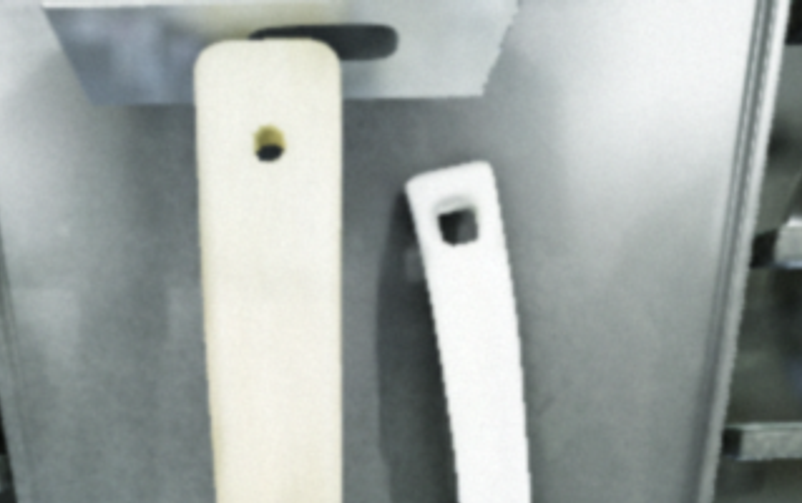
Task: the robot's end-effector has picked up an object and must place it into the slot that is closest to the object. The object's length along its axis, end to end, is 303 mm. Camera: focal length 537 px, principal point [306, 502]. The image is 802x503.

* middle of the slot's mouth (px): [322, 43]
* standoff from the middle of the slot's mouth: 2.0 mm
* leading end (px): [266, 51]
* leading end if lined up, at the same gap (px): [323, 54]

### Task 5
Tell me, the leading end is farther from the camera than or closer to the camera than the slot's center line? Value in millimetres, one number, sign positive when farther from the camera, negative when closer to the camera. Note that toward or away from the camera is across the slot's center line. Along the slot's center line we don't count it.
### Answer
-1.2

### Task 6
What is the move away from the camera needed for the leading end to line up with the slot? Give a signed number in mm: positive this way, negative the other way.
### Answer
+1.2
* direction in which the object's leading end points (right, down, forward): [-0.03, -1.00, -0.06]
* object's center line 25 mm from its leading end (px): [272, 194]

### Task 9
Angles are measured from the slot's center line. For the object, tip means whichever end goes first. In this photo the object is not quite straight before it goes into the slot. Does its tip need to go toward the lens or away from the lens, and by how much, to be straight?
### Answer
Away from the lens, 6°
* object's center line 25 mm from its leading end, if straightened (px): [271, 186]
